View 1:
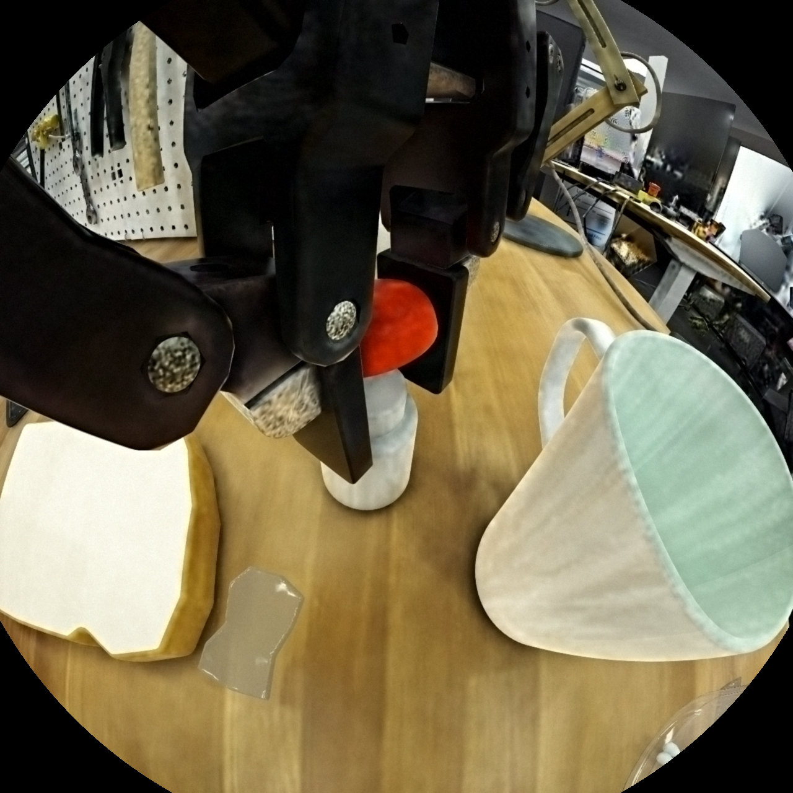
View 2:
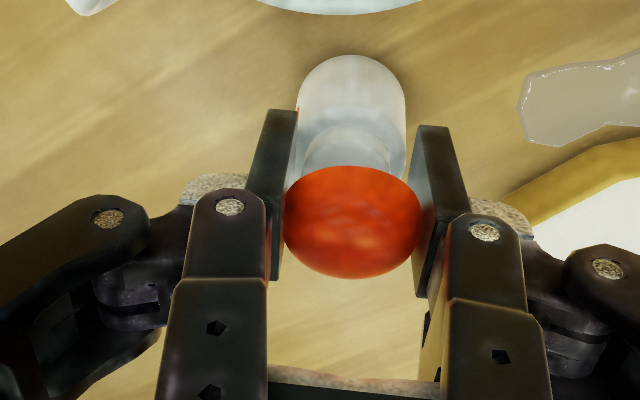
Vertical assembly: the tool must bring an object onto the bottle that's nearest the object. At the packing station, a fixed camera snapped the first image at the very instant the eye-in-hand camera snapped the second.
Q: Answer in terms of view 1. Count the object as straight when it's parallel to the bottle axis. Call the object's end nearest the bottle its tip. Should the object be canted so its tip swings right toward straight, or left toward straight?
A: Left
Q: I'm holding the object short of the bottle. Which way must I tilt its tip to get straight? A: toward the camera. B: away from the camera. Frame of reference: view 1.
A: B
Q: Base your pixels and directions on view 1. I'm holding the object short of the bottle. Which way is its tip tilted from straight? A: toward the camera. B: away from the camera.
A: A
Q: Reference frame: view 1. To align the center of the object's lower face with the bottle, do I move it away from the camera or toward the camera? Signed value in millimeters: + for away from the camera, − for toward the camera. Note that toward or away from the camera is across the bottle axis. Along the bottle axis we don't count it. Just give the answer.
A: 2.6
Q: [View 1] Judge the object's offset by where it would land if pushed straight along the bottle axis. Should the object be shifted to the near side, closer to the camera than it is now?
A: No
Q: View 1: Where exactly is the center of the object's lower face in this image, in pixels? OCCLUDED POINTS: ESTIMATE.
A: [371, 340]
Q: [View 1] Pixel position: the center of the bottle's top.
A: [366, 384]
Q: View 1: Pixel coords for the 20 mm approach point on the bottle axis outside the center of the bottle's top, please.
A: [367, 323]
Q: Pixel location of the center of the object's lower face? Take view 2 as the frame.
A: [351, 211]
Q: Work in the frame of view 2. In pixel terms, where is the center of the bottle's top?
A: [345, 182]
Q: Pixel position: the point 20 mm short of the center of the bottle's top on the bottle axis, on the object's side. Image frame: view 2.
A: [342, 226]
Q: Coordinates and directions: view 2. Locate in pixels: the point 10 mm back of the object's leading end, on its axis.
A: [348, 249]
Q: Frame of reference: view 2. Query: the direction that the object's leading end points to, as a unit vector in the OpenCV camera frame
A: [0.08, -0.77, 0.63]
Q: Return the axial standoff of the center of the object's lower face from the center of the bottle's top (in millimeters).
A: 17.2
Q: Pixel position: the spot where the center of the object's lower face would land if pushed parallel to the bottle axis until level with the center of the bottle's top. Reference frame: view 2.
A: [352, 174]
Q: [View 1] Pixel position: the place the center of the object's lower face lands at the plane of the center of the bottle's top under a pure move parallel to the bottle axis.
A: [369, 391]
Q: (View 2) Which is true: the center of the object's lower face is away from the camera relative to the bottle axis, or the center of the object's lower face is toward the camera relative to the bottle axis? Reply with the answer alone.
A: toward
